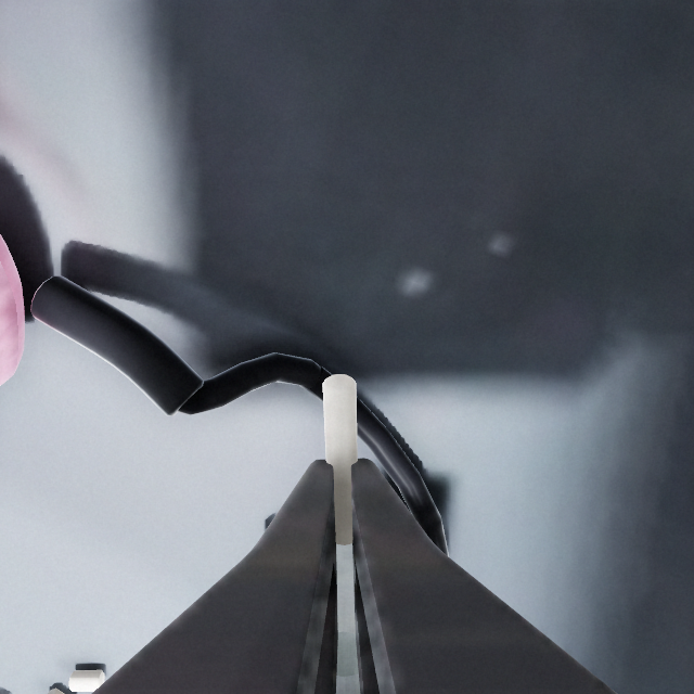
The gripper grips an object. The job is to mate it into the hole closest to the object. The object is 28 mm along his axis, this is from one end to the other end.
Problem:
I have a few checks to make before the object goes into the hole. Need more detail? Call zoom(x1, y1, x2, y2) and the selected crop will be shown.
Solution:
zoom(160, 284, 570, 694)
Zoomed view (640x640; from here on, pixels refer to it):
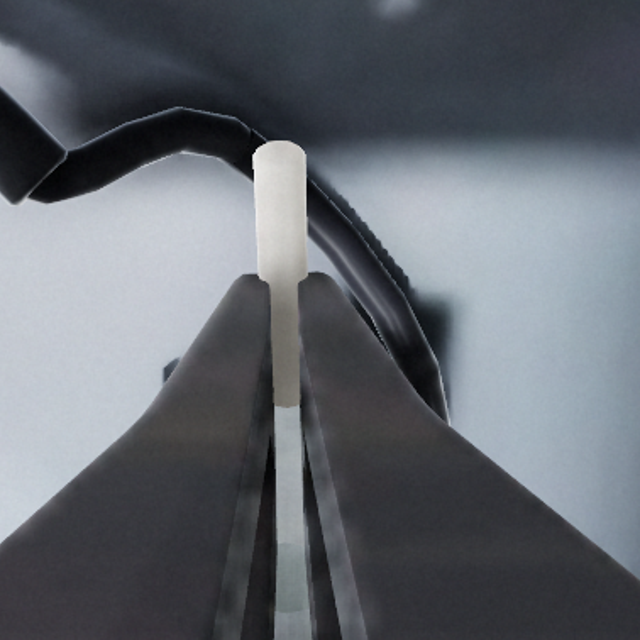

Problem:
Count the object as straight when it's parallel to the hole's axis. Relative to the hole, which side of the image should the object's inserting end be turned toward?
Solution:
Left

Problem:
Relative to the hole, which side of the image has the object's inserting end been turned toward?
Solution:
Right

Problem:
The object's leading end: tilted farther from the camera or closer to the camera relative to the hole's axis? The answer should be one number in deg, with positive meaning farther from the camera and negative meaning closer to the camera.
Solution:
0

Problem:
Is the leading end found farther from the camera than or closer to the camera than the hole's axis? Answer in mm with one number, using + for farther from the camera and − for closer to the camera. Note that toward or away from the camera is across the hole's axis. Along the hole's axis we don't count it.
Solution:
0
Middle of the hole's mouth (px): [286, 576]
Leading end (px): [286, 395]
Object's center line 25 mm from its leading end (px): [280, 179]
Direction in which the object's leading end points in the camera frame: [0.02, 0.88, 0.47]
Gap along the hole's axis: 26 mm
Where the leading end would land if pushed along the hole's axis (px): [280, 578]
